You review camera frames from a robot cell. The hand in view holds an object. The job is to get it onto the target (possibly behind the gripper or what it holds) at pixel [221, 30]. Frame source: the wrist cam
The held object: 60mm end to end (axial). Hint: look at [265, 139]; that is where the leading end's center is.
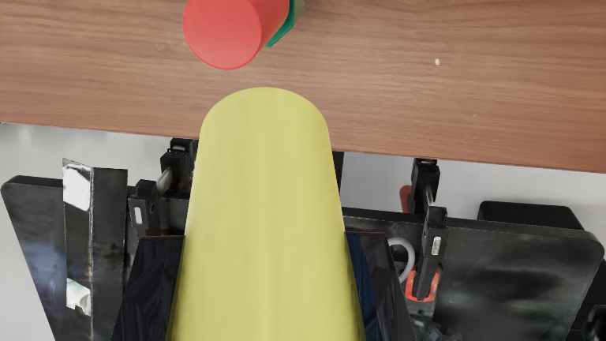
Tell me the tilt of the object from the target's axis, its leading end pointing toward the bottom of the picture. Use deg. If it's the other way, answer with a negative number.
-15
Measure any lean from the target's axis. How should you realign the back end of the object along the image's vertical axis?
Tilt it up
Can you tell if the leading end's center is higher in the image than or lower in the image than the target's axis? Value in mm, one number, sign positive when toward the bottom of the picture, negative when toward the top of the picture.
10.2
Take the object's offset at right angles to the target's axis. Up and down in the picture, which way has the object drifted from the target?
Down
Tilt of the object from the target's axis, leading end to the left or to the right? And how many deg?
Left, 12°
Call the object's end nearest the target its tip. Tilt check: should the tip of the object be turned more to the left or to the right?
right
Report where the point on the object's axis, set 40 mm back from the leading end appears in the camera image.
[268, 292]
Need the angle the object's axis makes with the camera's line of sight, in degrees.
40°
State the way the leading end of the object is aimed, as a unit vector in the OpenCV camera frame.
[-0.07, -0.70, 0.71]
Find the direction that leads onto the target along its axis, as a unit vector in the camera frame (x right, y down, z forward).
[0.14, -0.49, 0.86]
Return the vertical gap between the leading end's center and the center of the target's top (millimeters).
66.0 mm
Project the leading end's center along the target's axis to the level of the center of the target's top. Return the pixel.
[304, 61]
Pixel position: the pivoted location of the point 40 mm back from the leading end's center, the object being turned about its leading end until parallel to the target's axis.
[210, 249]
